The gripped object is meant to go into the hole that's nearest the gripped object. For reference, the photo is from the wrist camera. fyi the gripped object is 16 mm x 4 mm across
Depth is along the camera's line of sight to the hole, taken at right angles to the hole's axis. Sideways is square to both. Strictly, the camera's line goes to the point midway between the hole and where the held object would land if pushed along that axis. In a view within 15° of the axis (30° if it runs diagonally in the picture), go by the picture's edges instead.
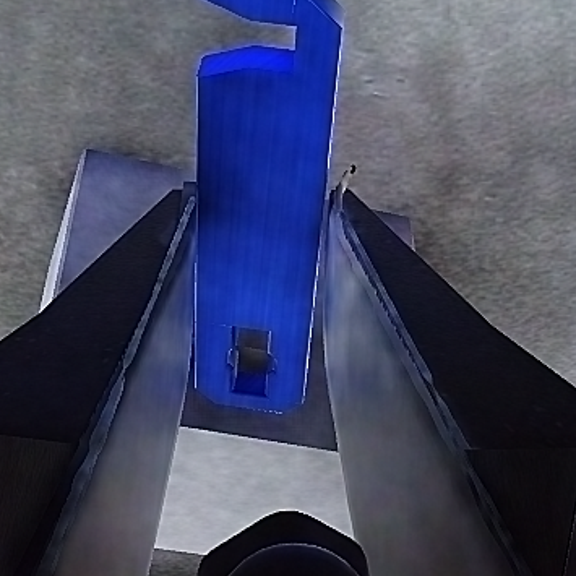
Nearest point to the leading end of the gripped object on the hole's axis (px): (254, 339)
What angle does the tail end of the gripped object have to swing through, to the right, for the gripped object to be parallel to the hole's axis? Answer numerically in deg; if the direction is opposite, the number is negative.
14
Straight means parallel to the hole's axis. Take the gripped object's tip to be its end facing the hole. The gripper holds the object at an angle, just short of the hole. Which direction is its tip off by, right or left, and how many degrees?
Right, 14 degrees
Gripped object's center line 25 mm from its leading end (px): (256, 288)
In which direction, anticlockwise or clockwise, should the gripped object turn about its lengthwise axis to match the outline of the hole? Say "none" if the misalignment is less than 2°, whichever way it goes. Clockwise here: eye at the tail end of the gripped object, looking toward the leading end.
Anticlockwise
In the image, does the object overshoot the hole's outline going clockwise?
Yes.
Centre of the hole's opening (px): (242, 361)
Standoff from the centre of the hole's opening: 6.3 mm
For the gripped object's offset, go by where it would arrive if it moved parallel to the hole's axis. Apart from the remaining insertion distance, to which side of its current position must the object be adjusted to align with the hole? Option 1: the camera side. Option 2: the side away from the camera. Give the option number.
2
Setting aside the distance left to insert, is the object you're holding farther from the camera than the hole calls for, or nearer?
Nearer
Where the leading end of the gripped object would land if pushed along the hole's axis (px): (238, 420)
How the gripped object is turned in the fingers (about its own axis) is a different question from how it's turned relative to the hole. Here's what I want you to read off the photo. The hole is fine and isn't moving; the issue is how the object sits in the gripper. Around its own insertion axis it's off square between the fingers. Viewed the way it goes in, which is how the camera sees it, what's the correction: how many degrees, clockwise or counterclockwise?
8 degrees counterclockwise
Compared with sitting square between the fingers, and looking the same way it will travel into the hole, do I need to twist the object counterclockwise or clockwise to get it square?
counterclockwise
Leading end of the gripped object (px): (250, 397)
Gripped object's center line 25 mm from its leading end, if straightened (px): (302, 295)
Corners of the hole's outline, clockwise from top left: (190, 336), (295, 355), (295, 387), (188, 368)
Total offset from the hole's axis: 10.3 mm
